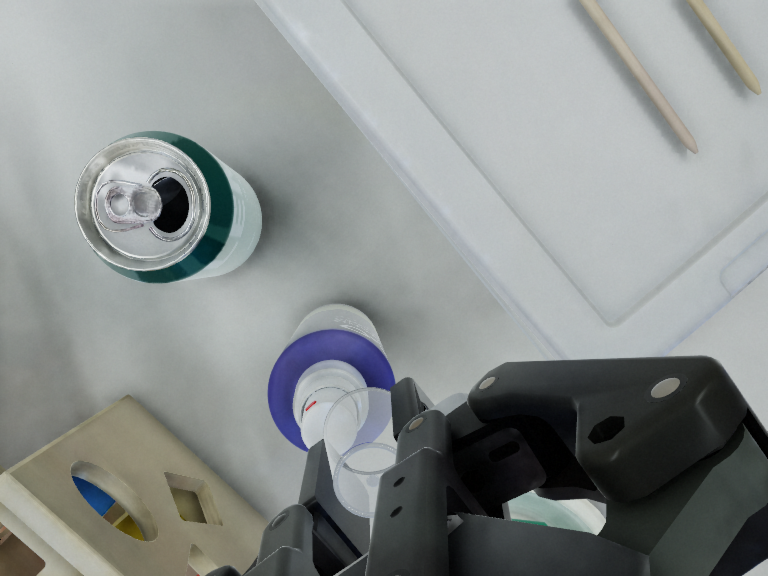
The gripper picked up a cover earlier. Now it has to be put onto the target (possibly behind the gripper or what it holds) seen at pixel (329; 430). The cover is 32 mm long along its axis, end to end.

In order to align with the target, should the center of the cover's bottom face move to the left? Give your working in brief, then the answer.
Leading end at [369, 430], target at [329, 430]
Gap along the axis ≈ 18.7 mm
Pushed straight on, it lands at [367, 414]
Its miss has a component of 38.4 px to the right
Scale that way ≈ 3.23 px/mm
Offset = 38.4 / 3.23 = 11.9 mm
=> yes
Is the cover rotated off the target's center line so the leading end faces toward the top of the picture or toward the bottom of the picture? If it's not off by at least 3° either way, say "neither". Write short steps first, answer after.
Leading end at [369, 430]
30 mm back along its center line: [373, 478]
If it were straight, that would be at [373, 465]
The difference has a component of 13.9 px toward the bottom of the picture
At about 4.17 px/mm, that's 13.9 / 4.17 = 3.3 mm
Its back end leans asin(3.3 / 30) = 6° that way, so its leading end points toward the top of the picture
=> up
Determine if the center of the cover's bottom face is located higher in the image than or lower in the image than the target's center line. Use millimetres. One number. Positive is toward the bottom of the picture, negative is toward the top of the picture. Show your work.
Leading end at [369, 430], target at [329, 430]
Gap along the axis ≈ 18.7 mm
Pushed straight on, it lands at [367, 414]
Its miss has a component of 14.7 px toward the top of the picture
Scale that way ≈ 3.19 px/mm
Offset = 14.7 / 3.19 = 4.6 mm
=> -4.6
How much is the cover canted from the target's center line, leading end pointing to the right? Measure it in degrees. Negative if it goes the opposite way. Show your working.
Leading end at [369, 430]
30 mm back along its center line: [373, 478]
If it were straight, that would be at [373, 465]
The difference has a component of 0.7 px to the left
At about 4.23 px/mm, that's 0.7 / 4.23 = 0.2 mm
Its back end leans asin(0.2 / 30) = 0° that way
=> 0
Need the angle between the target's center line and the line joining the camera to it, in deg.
15
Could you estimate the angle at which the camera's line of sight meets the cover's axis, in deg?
22
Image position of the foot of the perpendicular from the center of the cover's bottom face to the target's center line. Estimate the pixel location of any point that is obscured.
[327, 447]
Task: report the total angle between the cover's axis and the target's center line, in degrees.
6
